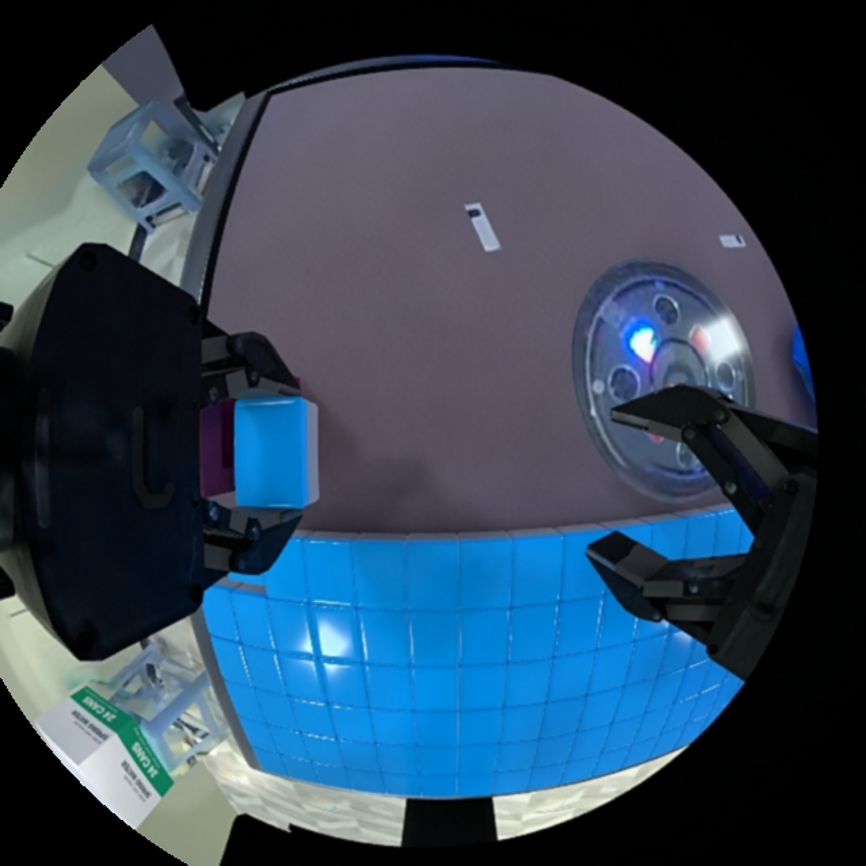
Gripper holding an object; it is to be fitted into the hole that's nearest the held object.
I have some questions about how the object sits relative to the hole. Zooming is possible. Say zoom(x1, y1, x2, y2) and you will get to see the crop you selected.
zoom(110, 270, 430, 590)
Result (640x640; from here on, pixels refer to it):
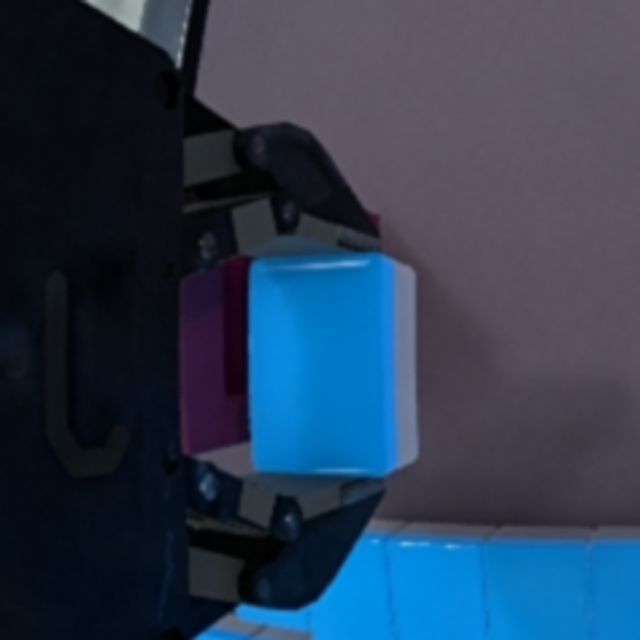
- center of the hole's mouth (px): (253, 299)
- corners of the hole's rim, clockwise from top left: (226, 192), (282, 210), (282, 394), (225, 402)
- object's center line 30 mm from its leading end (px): (376, 364)
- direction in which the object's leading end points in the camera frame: [-1.00, 0.02, -0.03]
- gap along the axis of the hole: 9.3 mm
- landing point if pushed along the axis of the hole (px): (244, 365)

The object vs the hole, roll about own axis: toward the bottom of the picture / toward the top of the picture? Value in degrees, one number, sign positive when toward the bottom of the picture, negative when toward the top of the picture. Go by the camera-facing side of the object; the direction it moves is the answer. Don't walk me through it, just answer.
-2

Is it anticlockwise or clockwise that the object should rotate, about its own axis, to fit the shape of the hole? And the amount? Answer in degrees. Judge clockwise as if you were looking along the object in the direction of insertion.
anticlockwise, 2°

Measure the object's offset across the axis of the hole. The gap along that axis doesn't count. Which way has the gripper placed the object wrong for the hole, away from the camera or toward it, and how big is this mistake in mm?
Toward the camera, 5.3 mm.

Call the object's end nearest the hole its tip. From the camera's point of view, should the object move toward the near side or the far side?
Toward the far side.

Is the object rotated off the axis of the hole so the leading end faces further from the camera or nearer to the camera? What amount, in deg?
nearer, 4°

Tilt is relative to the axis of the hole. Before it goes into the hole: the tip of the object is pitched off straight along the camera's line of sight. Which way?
Toward the lens
